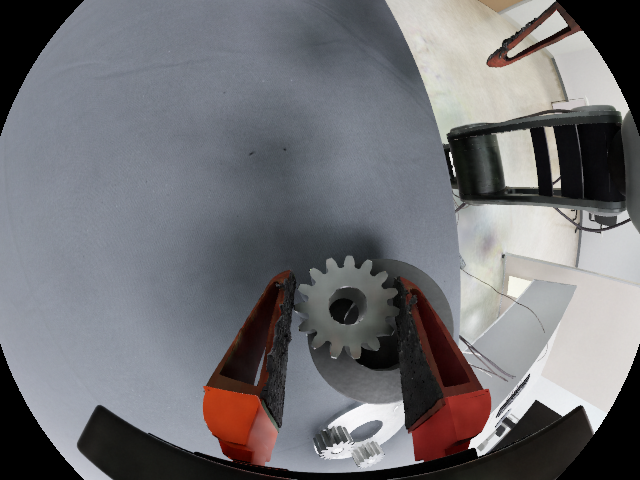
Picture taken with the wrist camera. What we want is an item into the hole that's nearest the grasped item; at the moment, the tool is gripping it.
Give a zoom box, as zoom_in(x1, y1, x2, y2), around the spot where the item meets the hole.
zoom_in(220, 150, 510, 440)
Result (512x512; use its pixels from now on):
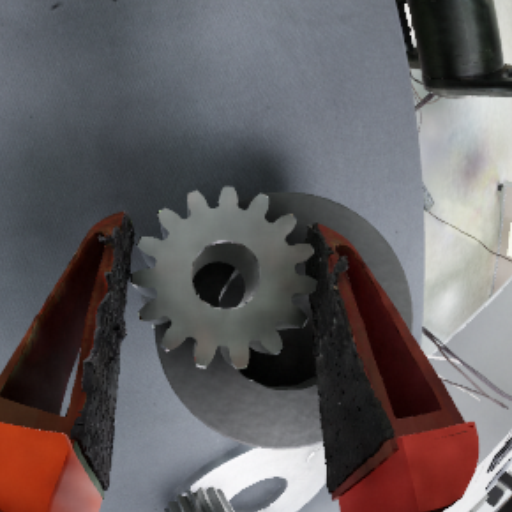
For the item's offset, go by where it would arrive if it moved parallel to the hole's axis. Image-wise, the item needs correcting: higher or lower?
Lower
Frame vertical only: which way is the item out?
Toward the top
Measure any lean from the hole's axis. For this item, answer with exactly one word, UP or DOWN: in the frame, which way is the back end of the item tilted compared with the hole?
DOWN
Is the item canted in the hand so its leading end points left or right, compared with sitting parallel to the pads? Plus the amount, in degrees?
0 deg
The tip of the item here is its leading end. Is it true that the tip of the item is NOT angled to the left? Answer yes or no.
no
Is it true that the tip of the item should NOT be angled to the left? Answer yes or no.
yes
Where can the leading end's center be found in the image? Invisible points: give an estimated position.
(218, 288)
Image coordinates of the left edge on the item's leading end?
(142, 288)
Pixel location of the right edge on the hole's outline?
(361, 309)
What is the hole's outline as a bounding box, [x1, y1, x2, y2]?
[216, 245, 360, 389]
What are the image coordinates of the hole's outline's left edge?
(216, 320)
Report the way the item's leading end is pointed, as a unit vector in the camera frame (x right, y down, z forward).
[0.03, 0.42, 0.91]
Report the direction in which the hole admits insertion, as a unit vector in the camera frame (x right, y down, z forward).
[0.08, 0.46, 0.88]
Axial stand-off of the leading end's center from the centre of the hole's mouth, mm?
Hard to tell from nearly end-on: probably 0 to 12 mm. A side view would help.
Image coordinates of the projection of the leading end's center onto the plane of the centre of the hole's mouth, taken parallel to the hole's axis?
(217, 290)
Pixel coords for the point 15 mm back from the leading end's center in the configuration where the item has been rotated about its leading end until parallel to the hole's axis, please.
(219, 278)
